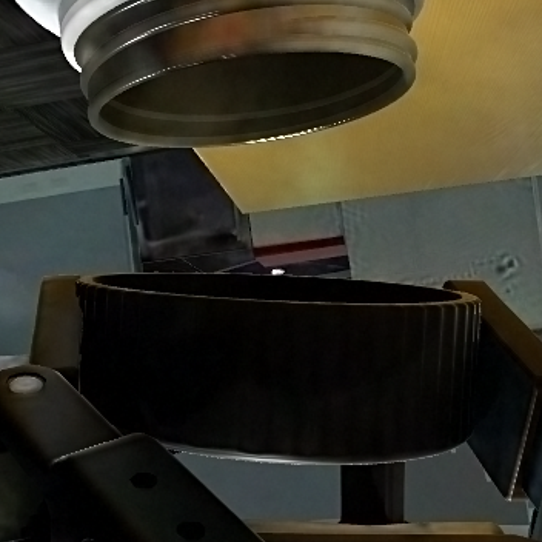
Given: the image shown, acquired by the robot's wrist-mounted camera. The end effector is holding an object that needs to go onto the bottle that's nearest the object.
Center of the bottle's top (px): [248, 107]
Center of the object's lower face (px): [270, 284]
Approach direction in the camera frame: [-0.09, -0.99, 0.10]
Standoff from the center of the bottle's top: 32 mm
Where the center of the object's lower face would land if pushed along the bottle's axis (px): [250, 103]

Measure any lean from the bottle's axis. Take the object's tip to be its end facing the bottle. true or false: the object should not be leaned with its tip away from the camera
false

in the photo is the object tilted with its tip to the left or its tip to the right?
right

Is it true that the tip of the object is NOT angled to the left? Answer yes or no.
yes

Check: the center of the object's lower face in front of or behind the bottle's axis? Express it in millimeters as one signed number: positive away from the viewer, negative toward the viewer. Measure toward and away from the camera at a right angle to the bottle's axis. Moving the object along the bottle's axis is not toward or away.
-3

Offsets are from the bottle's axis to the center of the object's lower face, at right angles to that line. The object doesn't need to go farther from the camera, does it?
Yes, it does.

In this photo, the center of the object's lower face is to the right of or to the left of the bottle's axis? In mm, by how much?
Right, 1 mm
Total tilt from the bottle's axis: 12°
